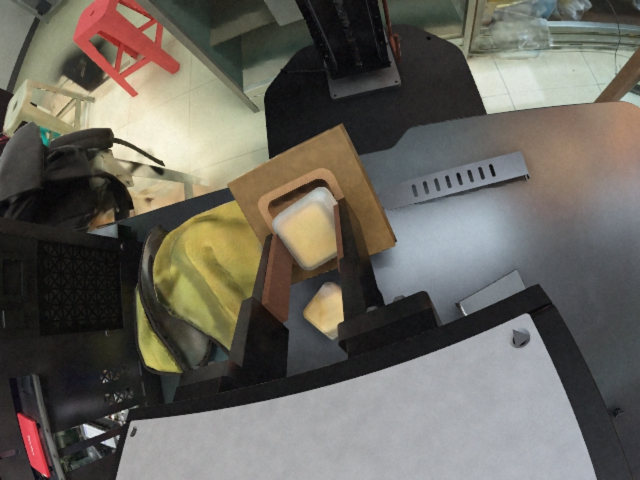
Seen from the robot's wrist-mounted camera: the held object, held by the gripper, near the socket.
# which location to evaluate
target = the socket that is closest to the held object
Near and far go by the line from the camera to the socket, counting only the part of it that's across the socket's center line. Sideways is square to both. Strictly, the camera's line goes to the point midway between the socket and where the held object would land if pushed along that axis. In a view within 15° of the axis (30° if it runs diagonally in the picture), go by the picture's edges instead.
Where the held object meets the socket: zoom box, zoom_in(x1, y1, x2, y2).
zoom_in(210, 140, 390, 320)
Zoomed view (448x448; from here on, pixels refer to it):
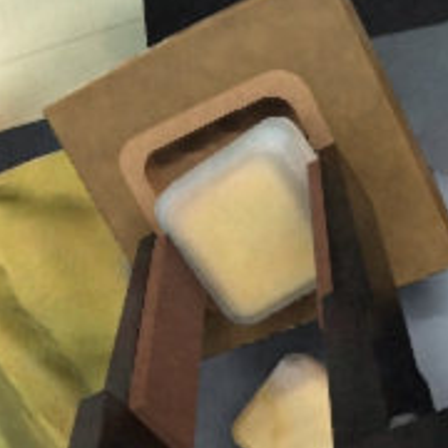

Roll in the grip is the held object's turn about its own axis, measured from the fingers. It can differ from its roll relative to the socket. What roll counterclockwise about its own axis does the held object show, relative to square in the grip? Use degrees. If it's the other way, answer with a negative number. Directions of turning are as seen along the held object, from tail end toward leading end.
6

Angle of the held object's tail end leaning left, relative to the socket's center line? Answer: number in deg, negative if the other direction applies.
2

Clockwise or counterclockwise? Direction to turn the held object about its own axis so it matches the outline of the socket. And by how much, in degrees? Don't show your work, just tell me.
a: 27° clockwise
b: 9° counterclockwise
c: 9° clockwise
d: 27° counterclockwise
c

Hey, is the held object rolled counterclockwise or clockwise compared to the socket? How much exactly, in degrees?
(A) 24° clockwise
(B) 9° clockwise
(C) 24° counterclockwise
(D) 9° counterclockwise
D
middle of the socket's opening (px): (247, 198)
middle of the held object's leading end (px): (265, 215)
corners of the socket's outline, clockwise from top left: (134, 158), (284, 87), (360, 240), (214, 298)
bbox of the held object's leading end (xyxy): [157, 106, 375, 314]
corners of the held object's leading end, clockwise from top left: (157, 191), (284, 106), (375, 240), (247, 314)
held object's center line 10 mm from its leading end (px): (256, 230)
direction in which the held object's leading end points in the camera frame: [0.16, -0.35, 0.92]
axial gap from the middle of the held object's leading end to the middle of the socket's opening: 5.4 mm
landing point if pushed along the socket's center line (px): (268, 206)
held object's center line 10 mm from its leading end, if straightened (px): (257, 234)
